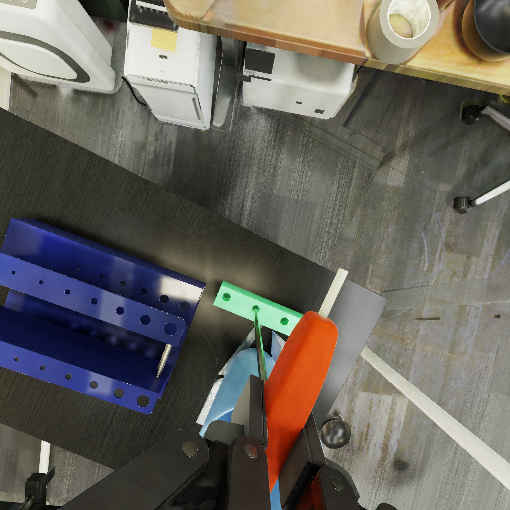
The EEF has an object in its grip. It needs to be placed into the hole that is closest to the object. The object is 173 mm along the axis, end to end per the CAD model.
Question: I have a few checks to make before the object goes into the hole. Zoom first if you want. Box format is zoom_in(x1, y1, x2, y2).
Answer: zoom_in(200, 260, 300, 360)
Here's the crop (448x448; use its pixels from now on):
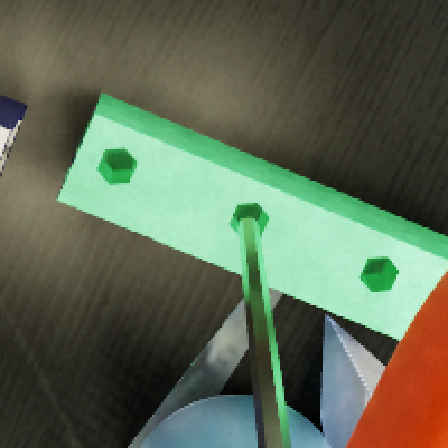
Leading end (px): (248, 226)
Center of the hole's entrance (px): (249, 220)
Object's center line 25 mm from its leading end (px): (255, 259)
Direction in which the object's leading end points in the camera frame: [-0.05, -0.06, 1.00]
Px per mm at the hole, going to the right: 4.4
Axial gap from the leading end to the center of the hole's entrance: 15.1 mm
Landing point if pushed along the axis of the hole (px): (244, 207)
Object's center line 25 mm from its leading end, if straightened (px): (254, 262)
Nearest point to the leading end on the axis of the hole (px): (252, 240)
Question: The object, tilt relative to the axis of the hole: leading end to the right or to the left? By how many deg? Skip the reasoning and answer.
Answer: 1 degree left
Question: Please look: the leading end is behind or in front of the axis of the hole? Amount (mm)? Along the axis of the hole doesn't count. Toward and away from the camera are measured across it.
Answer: 3.4 mm in front
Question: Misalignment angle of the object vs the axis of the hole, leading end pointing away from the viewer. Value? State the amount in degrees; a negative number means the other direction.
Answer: 2
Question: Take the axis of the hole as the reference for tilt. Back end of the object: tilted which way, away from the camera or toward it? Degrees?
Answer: Toward the camera, 2°
